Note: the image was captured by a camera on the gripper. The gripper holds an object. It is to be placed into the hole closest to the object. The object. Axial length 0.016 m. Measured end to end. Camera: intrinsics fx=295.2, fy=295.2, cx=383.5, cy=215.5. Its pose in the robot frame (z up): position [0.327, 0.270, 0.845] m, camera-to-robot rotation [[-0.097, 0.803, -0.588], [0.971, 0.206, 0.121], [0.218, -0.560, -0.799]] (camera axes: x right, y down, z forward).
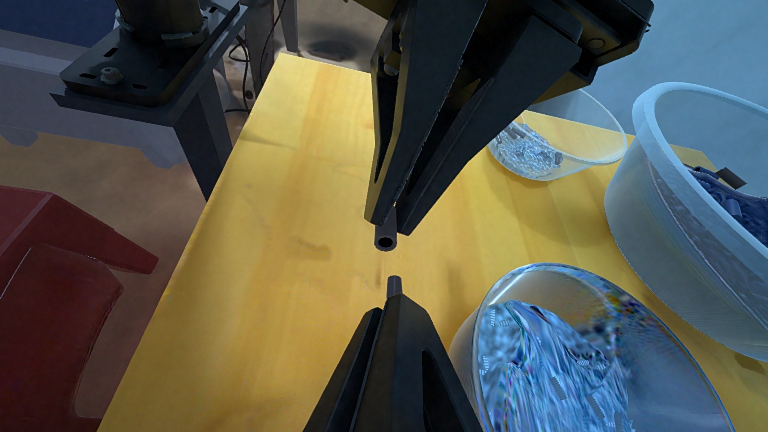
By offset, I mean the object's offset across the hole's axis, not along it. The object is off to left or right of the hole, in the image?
Right
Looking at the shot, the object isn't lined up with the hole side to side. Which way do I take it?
Left
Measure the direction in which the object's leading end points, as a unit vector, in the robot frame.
[-0.98, -0.04, -0.18]
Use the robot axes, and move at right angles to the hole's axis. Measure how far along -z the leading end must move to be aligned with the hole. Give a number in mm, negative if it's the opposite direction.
0.9
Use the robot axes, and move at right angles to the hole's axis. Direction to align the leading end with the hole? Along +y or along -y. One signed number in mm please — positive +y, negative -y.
-3.3
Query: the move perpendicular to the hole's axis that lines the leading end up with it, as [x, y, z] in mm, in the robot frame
[0.2, -3.3, -0.9]
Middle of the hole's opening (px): (385, 243)
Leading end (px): (394, 279)
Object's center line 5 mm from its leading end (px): (394, 292)
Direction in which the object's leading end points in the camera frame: [0.01, -0.70, 0.72]
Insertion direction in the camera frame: [0.04, -0.63, 0.77]
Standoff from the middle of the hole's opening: 16.4 mm
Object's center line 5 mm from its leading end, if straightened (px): (394, 291)
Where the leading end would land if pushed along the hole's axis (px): (394, 243)
